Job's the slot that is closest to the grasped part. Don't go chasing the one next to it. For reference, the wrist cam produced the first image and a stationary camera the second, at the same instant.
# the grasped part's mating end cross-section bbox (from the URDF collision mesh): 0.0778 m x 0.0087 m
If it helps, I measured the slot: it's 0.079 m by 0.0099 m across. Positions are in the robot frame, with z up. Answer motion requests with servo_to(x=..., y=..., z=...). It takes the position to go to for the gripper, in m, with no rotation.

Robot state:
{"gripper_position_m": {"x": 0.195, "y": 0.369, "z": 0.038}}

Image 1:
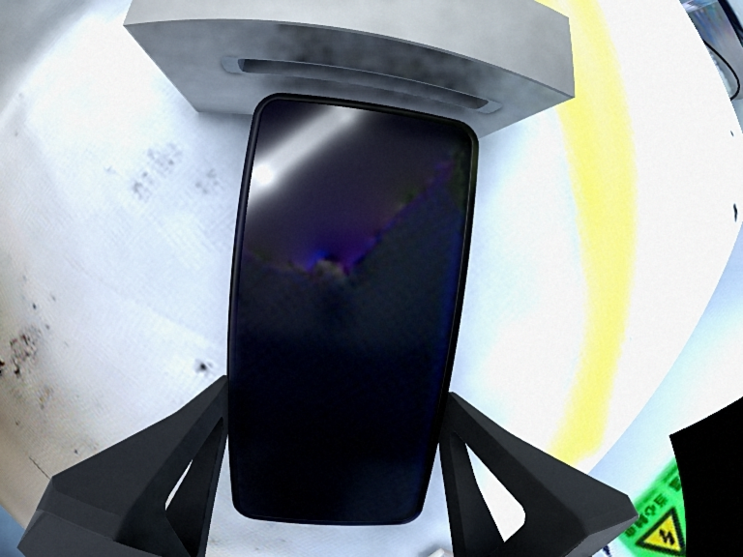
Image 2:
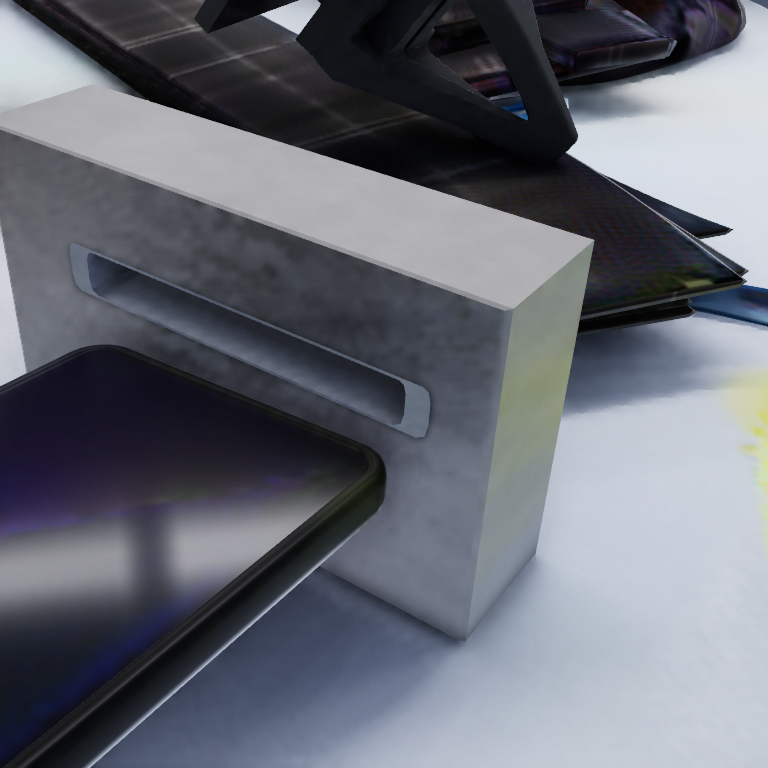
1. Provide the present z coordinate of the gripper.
0.038 m
